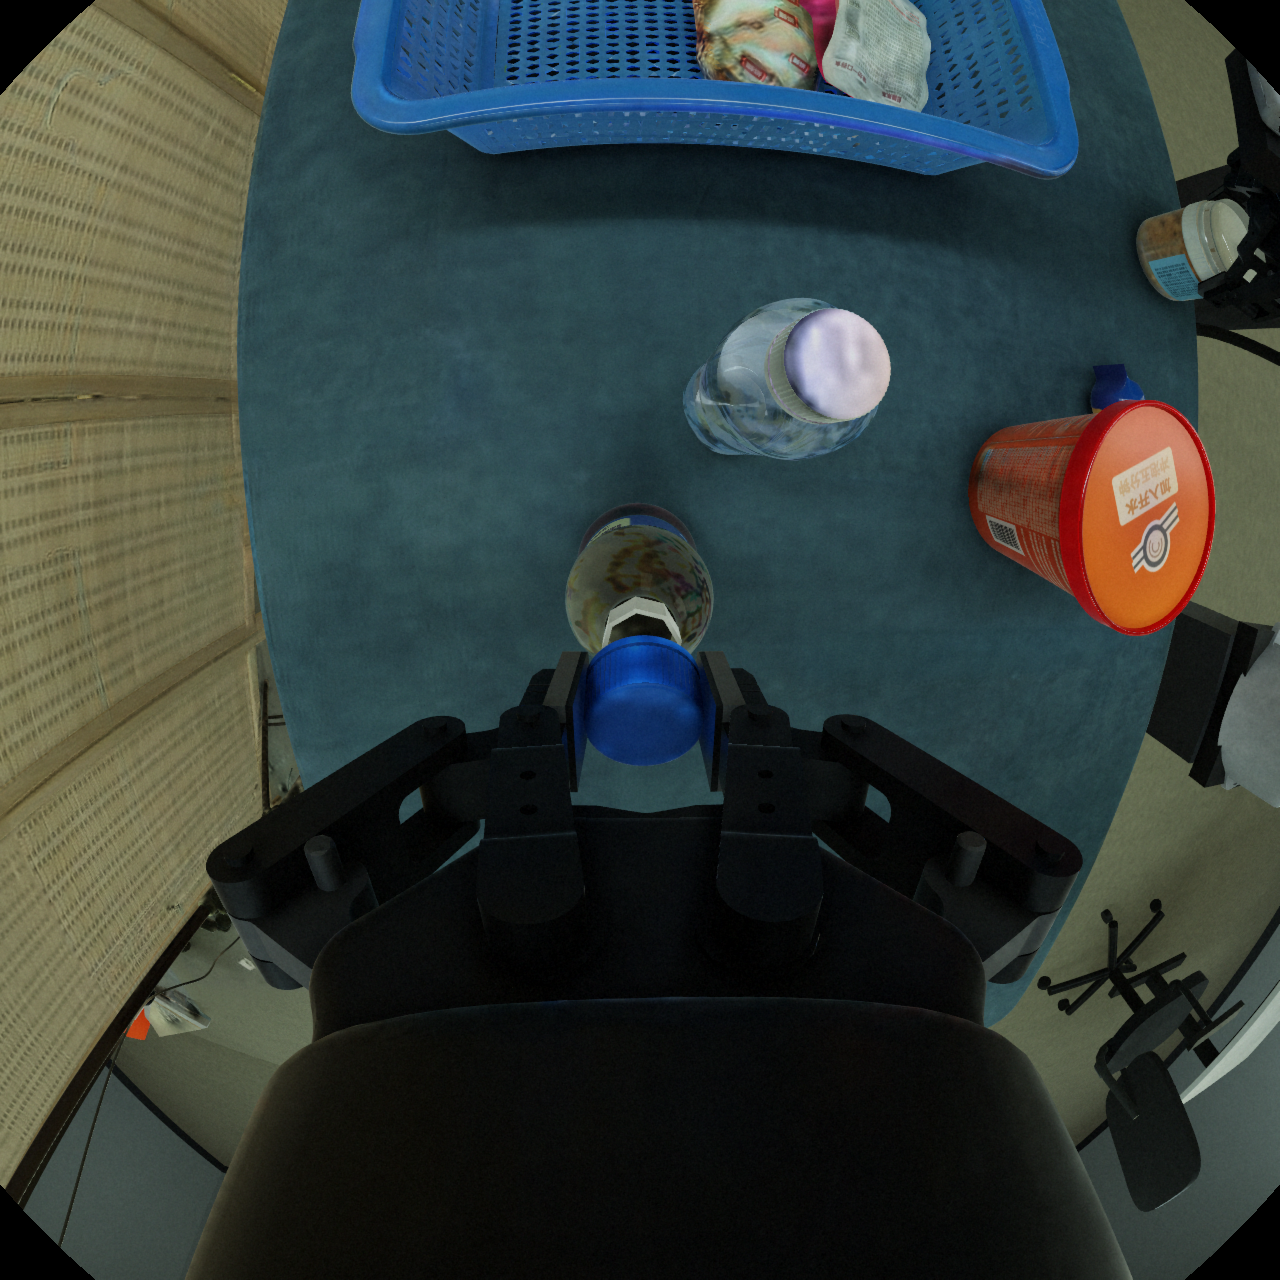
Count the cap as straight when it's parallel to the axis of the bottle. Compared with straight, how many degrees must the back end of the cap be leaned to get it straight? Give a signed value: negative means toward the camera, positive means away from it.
-17°

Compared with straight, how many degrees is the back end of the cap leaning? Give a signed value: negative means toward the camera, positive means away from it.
+17°
